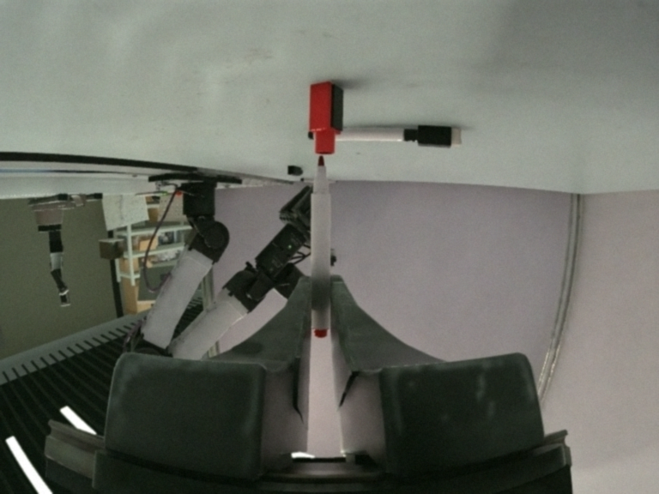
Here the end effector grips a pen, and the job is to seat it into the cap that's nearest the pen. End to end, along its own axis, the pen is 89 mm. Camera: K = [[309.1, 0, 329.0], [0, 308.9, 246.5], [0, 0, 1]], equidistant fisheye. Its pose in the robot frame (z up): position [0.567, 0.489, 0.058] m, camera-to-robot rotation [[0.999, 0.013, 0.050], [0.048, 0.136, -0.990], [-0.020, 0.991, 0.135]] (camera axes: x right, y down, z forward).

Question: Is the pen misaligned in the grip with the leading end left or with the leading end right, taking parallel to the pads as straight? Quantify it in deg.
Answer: 0 degrees

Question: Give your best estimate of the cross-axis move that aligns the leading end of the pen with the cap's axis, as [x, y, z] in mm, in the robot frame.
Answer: [1.6, 2.8, 0.0]

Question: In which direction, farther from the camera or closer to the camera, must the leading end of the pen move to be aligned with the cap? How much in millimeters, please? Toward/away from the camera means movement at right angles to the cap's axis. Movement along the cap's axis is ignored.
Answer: Hard to tell from this view: somewhere between 11.0 mm closer and 2.0 mm farther. I'd look again from closer, or from another side.

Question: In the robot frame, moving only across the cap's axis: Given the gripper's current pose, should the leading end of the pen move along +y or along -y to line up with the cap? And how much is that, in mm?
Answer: Can't tell exactly from this view: probably between 8.0 mm -y and 4.0 mm +y. I'd look again from closer, or from another side.

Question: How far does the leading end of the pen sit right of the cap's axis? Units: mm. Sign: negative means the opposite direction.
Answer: -1.7

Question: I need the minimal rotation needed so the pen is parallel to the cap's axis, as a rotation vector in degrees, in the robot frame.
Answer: [0, -1, 0]

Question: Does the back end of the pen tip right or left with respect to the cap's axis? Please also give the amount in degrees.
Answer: right, 1 degree

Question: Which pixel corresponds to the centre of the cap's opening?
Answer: (324, 153)

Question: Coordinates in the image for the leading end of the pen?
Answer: (321, 155)

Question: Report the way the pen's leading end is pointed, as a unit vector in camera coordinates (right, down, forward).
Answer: [0.00, -0.99, -0.13]

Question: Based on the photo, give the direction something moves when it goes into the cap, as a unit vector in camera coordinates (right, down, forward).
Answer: [0.02, -0.99, -0.14]

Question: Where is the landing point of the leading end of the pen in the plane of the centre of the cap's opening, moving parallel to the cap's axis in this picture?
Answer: (321, 153)

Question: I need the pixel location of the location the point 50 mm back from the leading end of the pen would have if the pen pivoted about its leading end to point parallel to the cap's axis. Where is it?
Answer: (319, 260)
